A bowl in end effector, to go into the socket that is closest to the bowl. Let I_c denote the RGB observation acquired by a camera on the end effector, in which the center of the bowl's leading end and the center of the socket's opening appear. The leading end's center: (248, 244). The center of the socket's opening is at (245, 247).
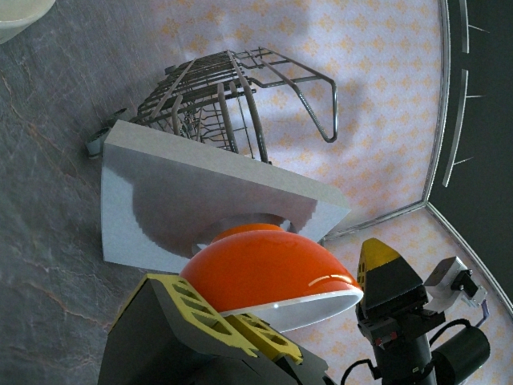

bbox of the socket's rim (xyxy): [191, 212, 296, 270]
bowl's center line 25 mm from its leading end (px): (255, 278)
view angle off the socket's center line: 59 deg
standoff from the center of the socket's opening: 12.9 mm
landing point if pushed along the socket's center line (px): (245, 229)

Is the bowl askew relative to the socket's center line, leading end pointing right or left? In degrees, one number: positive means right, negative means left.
1

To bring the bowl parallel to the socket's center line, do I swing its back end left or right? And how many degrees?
1 deg right

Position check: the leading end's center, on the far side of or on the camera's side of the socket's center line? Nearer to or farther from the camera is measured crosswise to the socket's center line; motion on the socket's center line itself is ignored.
camera's side

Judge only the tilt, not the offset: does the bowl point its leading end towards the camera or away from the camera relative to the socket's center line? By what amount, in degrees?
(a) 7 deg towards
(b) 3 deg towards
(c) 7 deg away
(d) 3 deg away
b
